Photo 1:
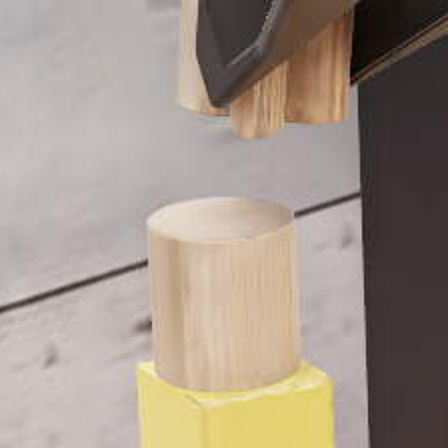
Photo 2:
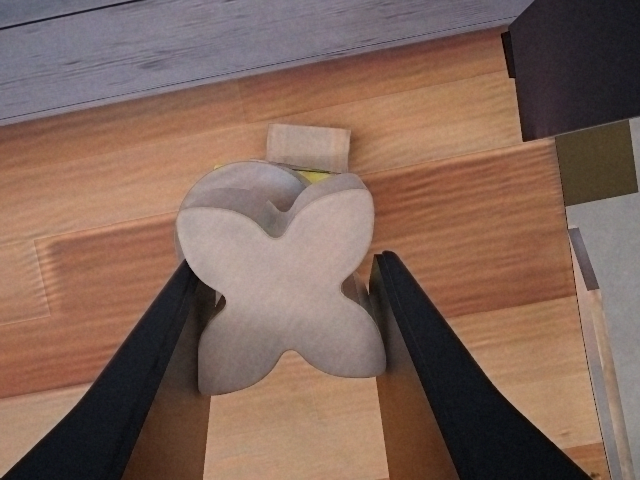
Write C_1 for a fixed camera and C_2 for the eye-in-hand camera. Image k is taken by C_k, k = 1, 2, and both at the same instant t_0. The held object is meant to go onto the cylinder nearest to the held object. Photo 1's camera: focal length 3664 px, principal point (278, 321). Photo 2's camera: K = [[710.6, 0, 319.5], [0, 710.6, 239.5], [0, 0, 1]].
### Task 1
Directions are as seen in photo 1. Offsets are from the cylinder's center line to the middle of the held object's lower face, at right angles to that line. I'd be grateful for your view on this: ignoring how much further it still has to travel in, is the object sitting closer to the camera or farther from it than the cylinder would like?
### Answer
farther
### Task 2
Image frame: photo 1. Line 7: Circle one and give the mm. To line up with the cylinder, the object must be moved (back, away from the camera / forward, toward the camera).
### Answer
Forward, toward the camera, 3.6 mm
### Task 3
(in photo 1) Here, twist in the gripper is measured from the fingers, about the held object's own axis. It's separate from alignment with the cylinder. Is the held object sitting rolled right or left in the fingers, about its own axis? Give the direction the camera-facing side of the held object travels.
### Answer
right
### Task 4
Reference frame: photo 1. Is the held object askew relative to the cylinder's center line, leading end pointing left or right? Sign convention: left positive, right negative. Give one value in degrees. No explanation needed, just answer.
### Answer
+5
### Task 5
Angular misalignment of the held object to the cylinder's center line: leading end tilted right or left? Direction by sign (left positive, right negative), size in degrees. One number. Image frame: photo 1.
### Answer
+5
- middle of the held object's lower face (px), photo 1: (261, 112)
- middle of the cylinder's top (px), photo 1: (220, 218)
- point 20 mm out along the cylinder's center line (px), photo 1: (215, 116)
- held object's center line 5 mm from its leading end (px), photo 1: (263, 87)
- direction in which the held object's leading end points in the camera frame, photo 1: [-0.05, 0.93, 0.37]
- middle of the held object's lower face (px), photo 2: (289, 256)
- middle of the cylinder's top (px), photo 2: (249, 237)
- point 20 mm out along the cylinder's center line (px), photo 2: (230, 247)
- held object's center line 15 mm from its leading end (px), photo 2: (286, 278)
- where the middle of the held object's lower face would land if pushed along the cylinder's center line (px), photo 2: (299, 245)
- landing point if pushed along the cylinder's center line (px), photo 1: (265, 210)
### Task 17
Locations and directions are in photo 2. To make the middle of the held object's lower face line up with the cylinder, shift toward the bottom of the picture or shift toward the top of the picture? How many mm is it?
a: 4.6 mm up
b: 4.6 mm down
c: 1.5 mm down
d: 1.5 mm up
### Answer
d
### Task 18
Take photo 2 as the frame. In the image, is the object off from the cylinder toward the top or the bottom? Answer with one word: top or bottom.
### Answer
bottom
